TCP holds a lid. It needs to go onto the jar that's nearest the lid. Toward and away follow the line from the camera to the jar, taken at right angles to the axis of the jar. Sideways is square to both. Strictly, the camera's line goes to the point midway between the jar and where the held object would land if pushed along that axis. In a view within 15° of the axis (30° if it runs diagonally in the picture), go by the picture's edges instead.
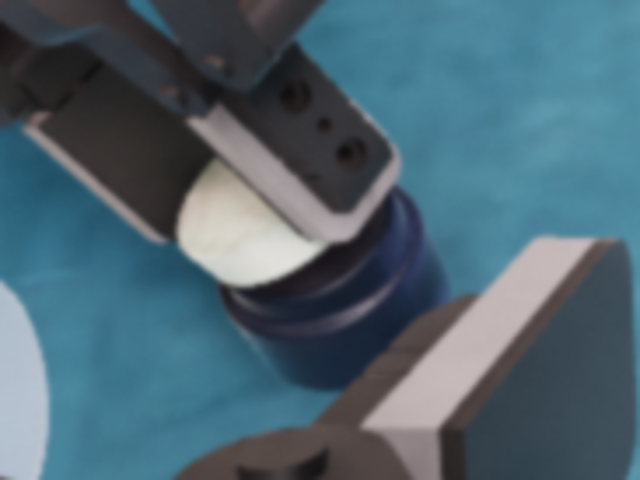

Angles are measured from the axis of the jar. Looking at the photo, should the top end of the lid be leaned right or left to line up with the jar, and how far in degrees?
Right, 15°
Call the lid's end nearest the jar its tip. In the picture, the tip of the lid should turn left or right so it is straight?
left
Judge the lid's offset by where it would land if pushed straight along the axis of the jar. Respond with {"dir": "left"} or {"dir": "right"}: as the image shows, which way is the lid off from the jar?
{"dir": "right"}
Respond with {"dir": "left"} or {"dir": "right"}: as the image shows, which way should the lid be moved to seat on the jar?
{"dir": "left"}
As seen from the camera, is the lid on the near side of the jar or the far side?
near
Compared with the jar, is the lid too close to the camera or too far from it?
Too close
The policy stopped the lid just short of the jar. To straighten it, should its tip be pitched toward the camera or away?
Its tip should be pitched away from the camera.
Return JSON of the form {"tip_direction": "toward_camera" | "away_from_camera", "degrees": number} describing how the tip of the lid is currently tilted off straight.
{"tip_direction": "toward_camera", "degrees": 20}
